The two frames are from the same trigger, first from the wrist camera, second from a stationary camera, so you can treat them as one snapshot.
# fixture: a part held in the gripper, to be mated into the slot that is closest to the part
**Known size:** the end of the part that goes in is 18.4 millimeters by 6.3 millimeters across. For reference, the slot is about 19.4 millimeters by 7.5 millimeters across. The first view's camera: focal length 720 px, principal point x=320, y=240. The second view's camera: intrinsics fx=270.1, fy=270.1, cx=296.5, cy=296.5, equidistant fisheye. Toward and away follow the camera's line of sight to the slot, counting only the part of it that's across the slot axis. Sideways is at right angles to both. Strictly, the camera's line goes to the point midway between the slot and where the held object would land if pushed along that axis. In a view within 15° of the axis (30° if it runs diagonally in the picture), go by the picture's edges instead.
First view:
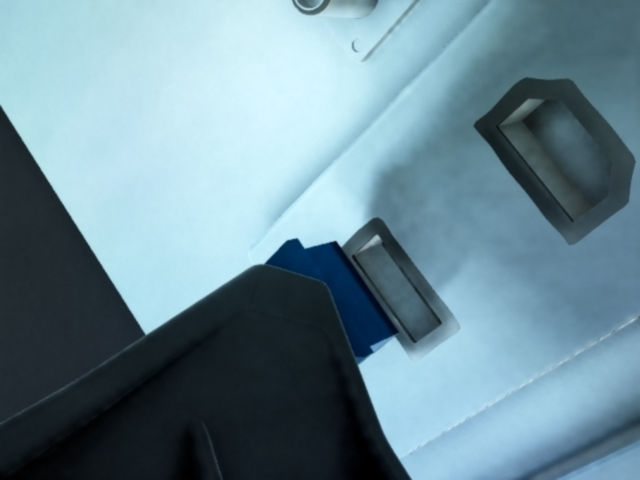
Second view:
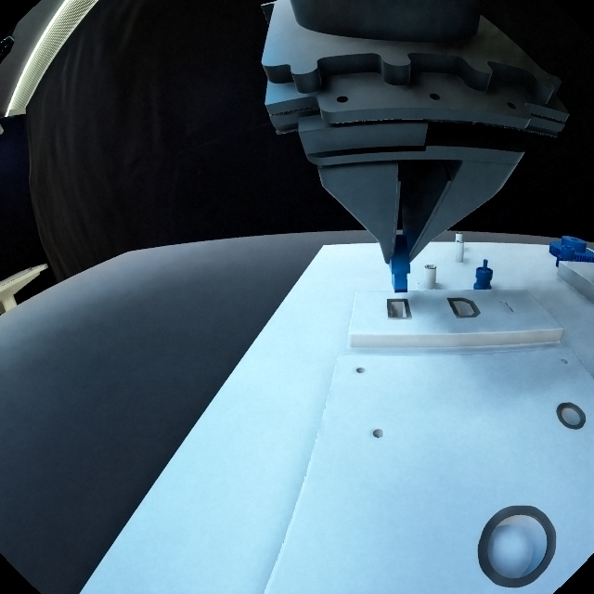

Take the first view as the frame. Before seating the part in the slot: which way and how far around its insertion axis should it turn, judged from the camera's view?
clockwise 2.4°
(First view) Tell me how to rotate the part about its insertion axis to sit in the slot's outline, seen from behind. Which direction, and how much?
Clockwise, 2.4 degrees
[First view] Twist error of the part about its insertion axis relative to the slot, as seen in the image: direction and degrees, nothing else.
counterclockwise 2.4°
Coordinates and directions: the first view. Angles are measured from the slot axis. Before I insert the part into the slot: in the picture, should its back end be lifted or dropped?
Dropped
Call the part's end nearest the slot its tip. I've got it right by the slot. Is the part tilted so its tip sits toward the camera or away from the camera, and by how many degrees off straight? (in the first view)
Tip toward the camera, 2.0°
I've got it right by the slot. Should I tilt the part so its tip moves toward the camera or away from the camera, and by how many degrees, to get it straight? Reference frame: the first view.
Tip away from the camera, 2.0°
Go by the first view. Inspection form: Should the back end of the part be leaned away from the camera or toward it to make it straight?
The back end should be leaned 2.0° toward the camera.
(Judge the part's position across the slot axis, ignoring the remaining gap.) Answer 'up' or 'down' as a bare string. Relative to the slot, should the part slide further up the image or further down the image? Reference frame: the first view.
down
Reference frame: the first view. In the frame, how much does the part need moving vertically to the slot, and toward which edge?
2.1 mm, toward the bottom edge
